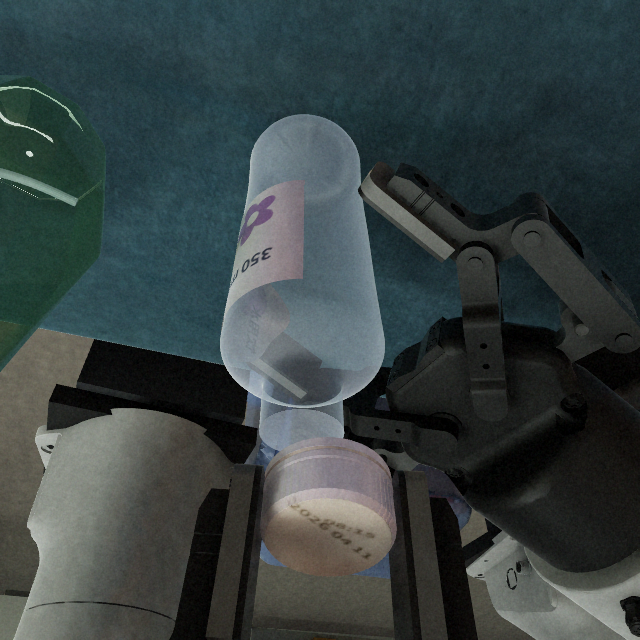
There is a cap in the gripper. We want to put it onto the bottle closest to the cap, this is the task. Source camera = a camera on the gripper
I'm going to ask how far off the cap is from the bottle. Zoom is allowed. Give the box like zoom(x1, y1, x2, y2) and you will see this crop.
zoom(180, 330, 480, 630)
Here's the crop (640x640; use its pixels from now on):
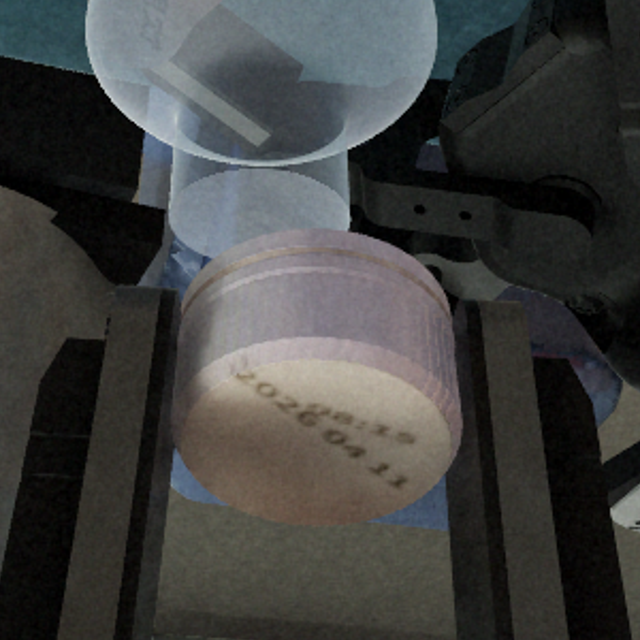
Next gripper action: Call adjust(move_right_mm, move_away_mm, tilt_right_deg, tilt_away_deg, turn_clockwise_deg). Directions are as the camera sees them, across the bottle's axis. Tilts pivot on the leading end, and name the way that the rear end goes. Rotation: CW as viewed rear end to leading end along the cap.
adjust(-7.4, 7.0, 1, 13, 0)
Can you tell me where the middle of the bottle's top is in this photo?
[259, 220]
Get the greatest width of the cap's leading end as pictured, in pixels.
270 px
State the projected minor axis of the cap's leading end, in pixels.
181 px
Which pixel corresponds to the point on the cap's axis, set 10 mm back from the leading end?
[314, 394]
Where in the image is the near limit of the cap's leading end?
[319, 226]
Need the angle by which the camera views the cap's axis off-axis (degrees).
50 degrees
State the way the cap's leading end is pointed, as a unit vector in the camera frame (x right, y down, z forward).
[0.02, -0.54, 0.84]
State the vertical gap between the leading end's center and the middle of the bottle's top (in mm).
18.8 mm
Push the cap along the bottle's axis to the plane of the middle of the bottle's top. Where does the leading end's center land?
[314, 192]
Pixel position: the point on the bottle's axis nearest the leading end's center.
[255, 349]
